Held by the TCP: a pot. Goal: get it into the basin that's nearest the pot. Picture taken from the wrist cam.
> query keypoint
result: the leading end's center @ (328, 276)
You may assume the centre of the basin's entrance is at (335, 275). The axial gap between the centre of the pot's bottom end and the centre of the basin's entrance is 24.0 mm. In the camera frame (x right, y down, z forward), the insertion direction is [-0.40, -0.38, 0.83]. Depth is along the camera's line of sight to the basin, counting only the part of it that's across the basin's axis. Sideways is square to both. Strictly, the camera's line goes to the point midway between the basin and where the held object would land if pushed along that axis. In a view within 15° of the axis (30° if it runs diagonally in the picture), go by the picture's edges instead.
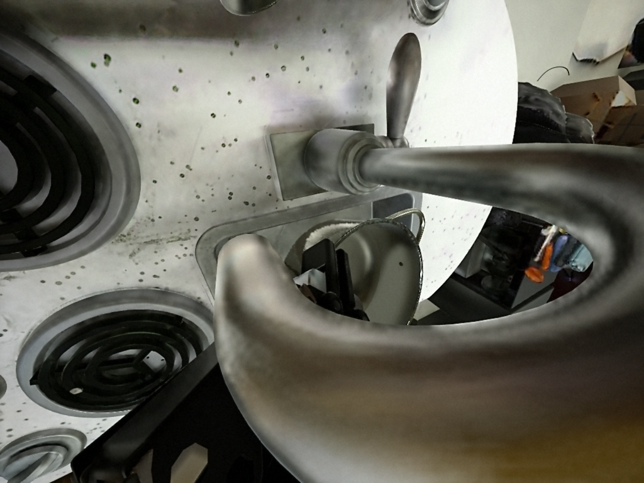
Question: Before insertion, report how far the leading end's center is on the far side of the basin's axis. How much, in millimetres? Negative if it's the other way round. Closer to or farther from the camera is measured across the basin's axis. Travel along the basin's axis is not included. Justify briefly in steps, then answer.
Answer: Leading end at (328, 276), basin at (335, 275)
Gap along the axis ≈ 24.0 mm
Pushed straight in, it lands at (319, 264)
Its miss has a component of 18.9 px to the near side
Scale that way ≈ 0.66 px/mm
Offset = 18.9 / 0.66 = 28.6 mm
Final answer: -28.6
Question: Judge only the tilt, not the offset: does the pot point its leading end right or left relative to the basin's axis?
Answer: left
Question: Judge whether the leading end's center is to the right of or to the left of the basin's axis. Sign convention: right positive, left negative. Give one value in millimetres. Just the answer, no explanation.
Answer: -6.1
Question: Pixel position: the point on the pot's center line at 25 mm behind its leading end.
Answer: (344, 285)
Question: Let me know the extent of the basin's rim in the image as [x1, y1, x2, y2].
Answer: [209, 190, 415, 360]
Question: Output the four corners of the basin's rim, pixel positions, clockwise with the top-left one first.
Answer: (209, 242), (415, 190), (404, 293), (256, 360)
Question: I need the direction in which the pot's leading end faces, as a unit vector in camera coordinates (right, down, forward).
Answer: [-0.55, -0.19, 0.82]
